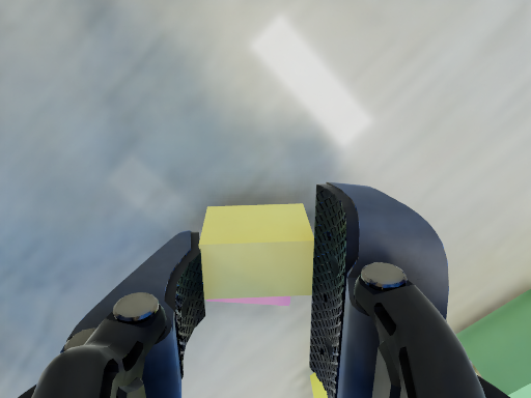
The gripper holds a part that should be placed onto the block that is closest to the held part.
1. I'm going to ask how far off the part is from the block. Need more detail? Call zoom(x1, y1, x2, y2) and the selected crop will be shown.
zoom(160, 120, 410, 370)
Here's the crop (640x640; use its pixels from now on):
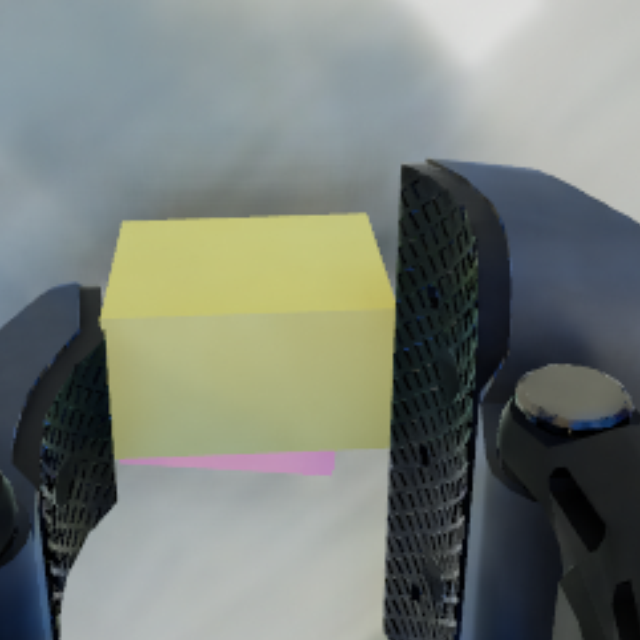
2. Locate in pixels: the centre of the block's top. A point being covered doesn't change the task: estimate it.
[233, 394]
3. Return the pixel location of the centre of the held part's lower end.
[247, 278]
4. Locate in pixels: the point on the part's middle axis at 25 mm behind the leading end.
[250, 381]
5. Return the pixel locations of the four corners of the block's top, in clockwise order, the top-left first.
[127, 306], [354, 322], [333, 476], [118, 463]
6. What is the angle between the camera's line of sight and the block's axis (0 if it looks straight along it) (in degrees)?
31°
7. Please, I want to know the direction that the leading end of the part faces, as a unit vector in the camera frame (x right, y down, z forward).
[-0.03, -0.36, 0.93]
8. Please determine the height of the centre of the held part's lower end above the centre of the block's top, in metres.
0.0017 m
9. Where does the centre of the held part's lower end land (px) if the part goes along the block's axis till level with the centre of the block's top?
[246, 273]
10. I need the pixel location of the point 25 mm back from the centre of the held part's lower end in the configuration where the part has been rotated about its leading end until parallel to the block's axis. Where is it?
[250, 380]
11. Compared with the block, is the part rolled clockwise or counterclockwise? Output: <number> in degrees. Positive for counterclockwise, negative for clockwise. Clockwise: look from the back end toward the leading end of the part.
7
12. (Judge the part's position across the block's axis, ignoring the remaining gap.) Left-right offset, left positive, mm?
-2.0 mm
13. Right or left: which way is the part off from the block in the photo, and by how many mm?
Right, 2.0 mm
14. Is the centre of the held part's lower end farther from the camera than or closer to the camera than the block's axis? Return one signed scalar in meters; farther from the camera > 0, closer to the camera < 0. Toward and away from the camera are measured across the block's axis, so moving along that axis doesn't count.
-0.0179
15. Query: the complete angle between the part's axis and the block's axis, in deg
0°
